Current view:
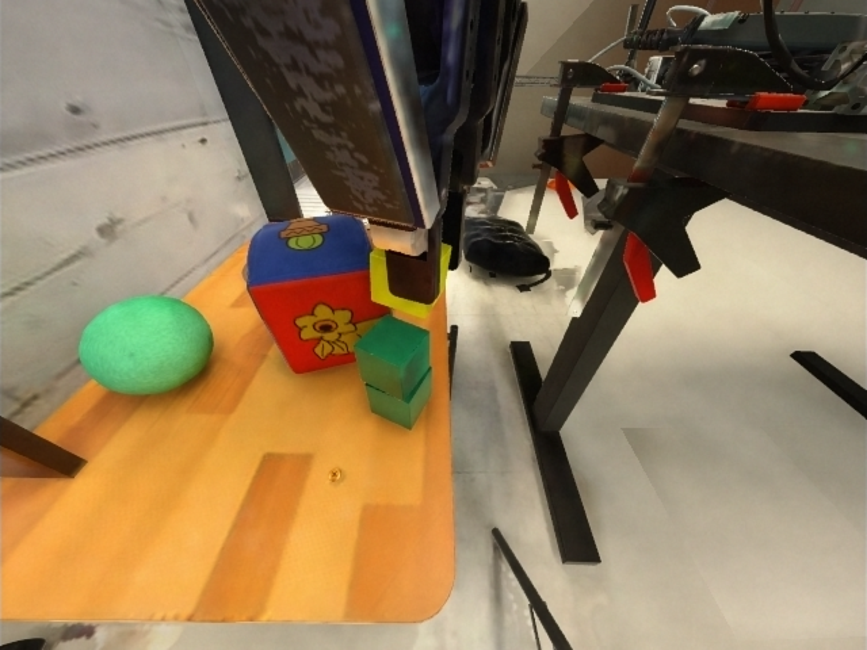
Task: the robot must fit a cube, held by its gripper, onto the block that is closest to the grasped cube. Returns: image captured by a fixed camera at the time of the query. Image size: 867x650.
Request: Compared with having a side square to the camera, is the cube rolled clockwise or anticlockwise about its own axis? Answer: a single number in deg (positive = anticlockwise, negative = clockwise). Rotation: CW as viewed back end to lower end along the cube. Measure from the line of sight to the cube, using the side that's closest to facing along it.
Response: -22
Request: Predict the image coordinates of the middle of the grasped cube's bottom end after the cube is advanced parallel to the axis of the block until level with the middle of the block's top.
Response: (410, 319)
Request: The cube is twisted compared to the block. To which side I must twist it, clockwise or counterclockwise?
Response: Clockwise
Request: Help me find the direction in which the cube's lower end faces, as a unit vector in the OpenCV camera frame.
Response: [-0.13, 0.72, 0.68]
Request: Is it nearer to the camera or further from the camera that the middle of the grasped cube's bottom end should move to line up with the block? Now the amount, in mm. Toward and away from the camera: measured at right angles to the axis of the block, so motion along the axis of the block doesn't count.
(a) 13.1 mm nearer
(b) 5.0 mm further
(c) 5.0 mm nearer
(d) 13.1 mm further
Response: a
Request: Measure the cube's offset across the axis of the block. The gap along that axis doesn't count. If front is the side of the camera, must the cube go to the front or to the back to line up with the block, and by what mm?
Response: To the front, 13.1 mm.
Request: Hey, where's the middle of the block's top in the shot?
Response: (392, 337)
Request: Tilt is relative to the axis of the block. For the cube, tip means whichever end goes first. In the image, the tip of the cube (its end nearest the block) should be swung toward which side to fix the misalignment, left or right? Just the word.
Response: right
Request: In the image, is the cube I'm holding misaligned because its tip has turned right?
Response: No
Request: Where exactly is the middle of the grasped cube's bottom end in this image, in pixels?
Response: (409, 294)
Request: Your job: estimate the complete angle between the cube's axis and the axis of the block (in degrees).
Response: 7
